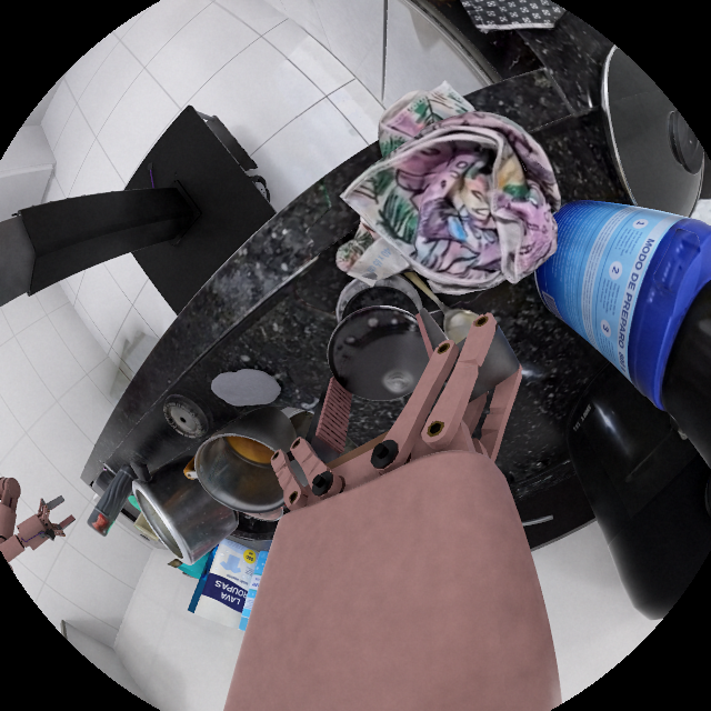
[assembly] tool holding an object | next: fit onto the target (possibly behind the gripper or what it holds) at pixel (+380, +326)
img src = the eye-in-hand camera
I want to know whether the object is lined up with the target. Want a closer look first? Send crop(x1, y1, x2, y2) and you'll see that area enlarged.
crop(290, 240, 500, 450)
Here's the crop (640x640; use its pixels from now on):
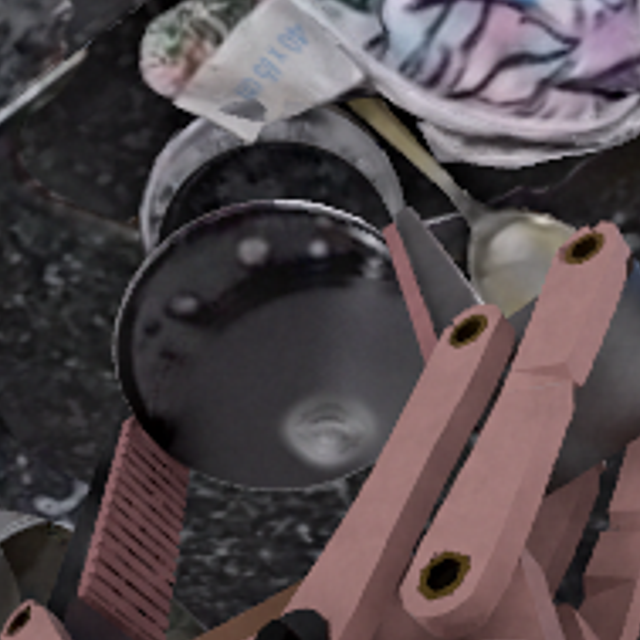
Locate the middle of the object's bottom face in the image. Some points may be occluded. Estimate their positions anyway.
(277, 353)
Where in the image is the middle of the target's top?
(277, 262)
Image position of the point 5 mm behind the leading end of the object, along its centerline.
(277, 365)
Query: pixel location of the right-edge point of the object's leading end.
(437, 352)
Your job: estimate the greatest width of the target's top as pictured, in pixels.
240 px
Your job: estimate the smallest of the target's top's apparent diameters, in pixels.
219 px
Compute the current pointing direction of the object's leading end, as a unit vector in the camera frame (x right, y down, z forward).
[0.06, -0.49, 0.87]
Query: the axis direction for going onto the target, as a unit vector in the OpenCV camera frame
[0.08, -0.50, 0.86]
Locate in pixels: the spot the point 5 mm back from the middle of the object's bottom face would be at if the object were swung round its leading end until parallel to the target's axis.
(277, 365)
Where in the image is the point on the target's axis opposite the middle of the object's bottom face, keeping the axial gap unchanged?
(277, 378)
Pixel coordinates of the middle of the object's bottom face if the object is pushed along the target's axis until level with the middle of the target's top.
(276, 241)
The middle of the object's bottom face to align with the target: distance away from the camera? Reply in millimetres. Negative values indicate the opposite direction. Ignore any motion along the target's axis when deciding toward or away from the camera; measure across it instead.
+6.3
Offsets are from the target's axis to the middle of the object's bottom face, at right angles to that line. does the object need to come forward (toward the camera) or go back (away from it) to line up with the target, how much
back, 6.3 mm
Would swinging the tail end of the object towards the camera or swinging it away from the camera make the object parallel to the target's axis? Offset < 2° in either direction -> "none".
none
